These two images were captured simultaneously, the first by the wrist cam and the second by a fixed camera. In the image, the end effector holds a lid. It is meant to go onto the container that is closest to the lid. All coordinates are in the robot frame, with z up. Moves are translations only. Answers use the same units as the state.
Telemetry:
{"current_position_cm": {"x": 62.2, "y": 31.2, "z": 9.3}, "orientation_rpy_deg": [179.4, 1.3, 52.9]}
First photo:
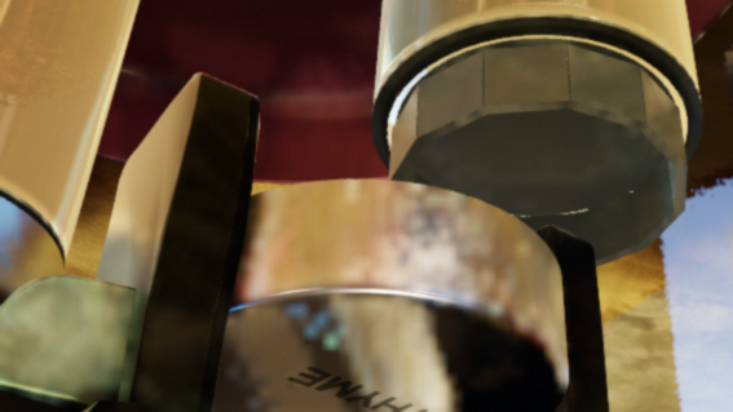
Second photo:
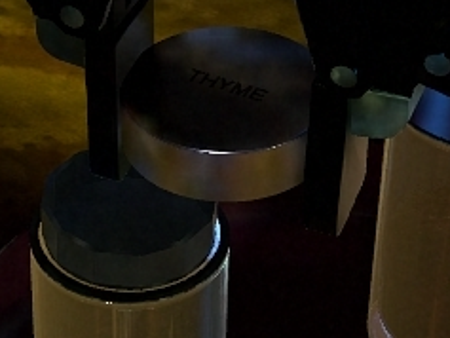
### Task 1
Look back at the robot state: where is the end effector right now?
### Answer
{"x": 62.2, "y": 31.2, "z": 9.3}

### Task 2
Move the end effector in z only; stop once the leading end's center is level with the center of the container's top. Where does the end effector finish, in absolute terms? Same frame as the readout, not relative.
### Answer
{"x": 62.2, "y": 31.2, "z": 7.7}
